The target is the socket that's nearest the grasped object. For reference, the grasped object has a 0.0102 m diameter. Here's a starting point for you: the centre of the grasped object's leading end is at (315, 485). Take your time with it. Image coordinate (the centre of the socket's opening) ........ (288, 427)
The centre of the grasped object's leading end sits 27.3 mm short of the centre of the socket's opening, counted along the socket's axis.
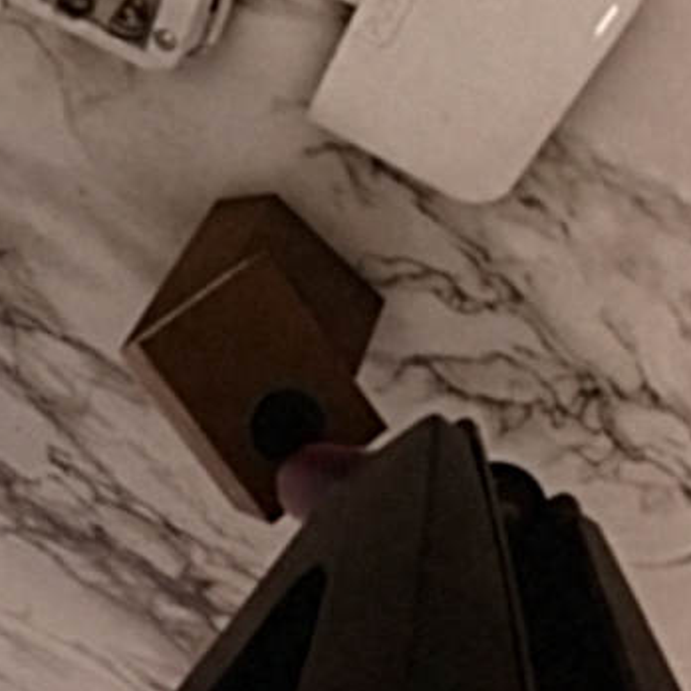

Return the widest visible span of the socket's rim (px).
77 px
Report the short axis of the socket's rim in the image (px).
73 px
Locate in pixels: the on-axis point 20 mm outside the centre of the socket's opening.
(333, 430)
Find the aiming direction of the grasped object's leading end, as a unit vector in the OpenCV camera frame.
[-0.35, 0.12, 0.93]
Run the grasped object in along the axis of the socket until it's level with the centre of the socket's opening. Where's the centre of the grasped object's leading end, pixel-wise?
(257, 470)
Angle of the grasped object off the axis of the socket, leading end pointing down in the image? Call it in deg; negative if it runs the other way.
0
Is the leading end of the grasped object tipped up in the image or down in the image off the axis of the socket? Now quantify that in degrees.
0°
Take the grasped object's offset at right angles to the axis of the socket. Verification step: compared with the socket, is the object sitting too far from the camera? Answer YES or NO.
NO
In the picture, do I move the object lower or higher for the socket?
Move it higher in the picture.
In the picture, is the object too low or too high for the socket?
It's too low in the picture.
